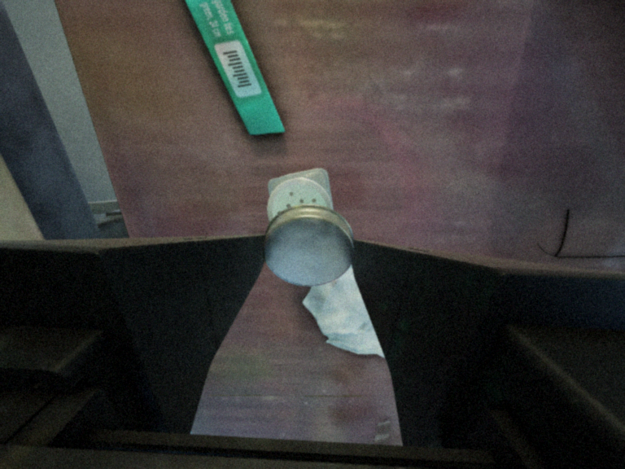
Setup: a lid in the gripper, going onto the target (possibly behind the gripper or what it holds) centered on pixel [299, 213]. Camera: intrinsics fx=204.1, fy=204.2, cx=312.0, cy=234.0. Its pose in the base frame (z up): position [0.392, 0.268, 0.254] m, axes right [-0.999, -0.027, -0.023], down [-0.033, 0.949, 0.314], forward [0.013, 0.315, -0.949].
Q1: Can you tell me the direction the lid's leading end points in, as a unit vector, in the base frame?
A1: [0.01, -0.28, -0.96]

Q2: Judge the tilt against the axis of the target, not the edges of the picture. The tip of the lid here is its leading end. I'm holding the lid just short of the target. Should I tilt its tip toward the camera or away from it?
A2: Away from the camera.

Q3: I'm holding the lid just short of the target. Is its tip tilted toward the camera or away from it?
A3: Toward the camera.

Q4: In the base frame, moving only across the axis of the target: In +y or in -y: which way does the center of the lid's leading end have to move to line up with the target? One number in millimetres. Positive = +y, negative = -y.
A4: -11

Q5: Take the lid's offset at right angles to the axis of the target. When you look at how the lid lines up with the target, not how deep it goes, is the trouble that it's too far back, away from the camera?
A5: Yes

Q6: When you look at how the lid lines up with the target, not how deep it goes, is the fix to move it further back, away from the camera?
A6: No

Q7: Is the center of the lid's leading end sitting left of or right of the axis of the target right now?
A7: Right

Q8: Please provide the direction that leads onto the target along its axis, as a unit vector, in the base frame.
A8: [0.00, 0.00, -1.00]
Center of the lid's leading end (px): (309, 242)
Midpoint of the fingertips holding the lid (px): (313, 244)
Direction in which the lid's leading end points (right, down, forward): [0.02, -0.57, 0.82]

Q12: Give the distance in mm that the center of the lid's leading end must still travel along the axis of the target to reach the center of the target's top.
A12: Hard to tell when looking along the axis: probably 17 to 30 mm. A side view would settle it.
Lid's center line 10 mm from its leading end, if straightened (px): (308, 250)
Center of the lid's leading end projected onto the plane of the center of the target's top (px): (310, 230)
